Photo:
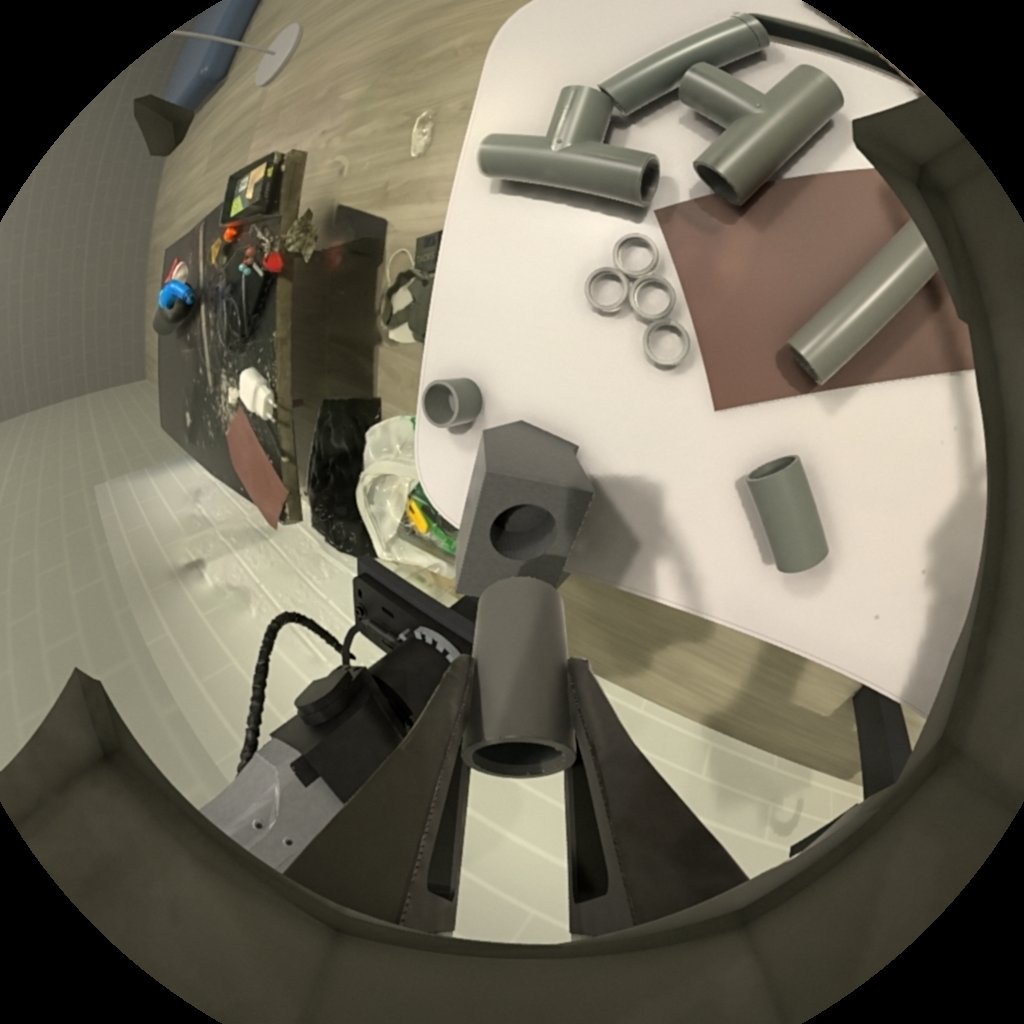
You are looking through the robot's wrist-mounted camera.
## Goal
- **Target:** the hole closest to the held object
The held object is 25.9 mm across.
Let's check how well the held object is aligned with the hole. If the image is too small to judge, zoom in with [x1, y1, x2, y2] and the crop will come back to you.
[250, 360, 710, 820]
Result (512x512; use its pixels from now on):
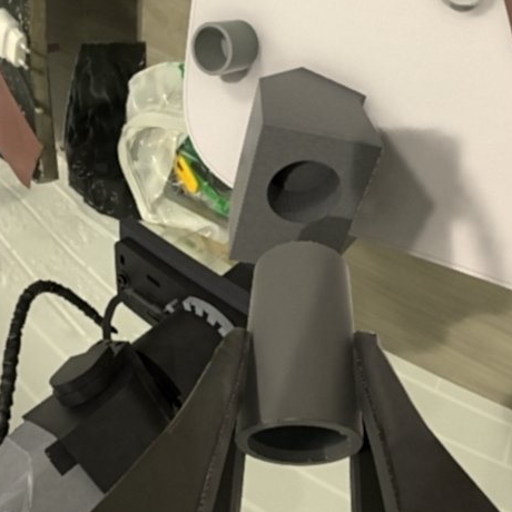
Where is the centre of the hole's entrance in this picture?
(304, 193)
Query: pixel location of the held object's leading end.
(301, 274)
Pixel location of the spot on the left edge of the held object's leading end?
(255, 278)
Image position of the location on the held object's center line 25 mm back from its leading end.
(300, 349)
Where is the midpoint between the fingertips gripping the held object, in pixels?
(300, 347)
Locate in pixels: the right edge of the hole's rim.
(342, 186)
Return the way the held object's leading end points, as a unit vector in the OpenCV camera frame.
[0.02, -0.54, 0.84]
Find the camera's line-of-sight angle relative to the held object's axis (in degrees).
46
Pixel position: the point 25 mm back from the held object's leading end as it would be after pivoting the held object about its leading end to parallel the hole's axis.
(313, 348)
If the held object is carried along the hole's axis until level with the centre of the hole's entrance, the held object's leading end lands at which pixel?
(287, 182)
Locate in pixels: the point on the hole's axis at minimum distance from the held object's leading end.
(323, 285)
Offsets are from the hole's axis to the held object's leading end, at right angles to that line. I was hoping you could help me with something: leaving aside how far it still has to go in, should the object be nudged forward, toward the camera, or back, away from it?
back
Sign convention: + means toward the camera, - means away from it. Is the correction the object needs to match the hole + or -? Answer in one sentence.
The correction is -.
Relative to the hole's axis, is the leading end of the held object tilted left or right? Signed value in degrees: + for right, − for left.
7
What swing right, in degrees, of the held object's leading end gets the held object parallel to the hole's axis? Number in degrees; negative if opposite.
-7
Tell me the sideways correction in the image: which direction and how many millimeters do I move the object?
Right, 5.6 mm
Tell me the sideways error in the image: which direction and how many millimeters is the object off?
Left, 5.6 mm
